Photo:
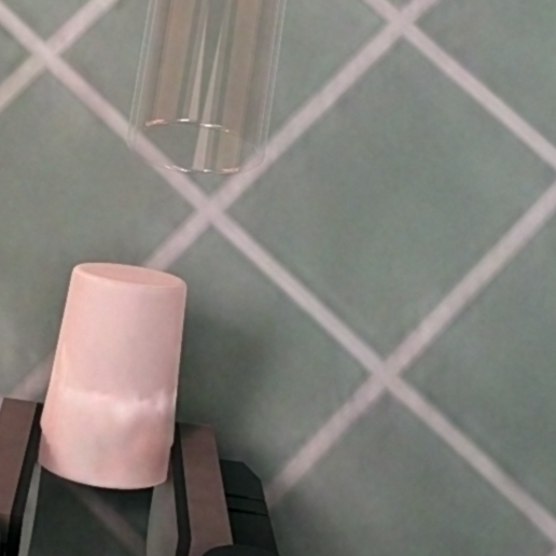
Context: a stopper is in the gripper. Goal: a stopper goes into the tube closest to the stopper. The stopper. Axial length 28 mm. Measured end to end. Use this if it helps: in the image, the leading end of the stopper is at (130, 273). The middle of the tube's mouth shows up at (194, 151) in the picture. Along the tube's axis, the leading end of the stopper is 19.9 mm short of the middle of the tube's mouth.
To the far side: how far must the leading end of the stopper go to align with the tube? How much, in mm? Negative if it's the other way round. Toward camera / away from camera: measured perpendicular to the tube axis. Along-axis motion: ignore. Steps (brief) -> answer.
Leading end at (130, 273), tube at (194, 151)
Gap along the axis ≈ 19.9 mm
Pushed straight in, it lands at (151, 138)
Its miss has a component of 6.4 px to the near side
Scale that way ≈ 2.55 px/mm
Offset = 6.4 / 2.55 = 2.5 mm
Final answer: +2.5

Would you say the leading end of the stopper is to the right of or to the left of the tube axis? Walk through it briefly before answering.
Leading end at (130, 273), tube at (194, 151)
Gap along the axis ≈ 19.9 mm
Pushed straight in, it lands at (151, 138)
Its miss has a component of 44.1 px left
Scale that way ≈ 7.05 px/mm
Offset = 44.1 / 7.05 = 6.3 mm
Final answer: left

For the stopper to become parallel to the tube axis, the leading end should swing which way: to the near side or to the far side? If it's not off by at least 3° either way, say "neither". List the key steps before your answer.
If it were straight, the stopper would be seen about 76° from end-on
It's seen about 99° from end-on
Its tail end leans 99 - 76 = 23° to the far side, so its leading end points to the near side
Final answer: far side
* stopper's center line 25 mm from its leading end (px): (104, 444)
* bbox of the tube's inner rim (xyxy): [131, 126, 257, 174]
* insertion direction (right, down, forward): [0.17, -0.97, 0.19]
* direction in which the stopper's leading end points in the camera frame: [0.13, -0.97, -0.21]
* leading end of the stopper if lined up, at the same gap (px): (174, 284)
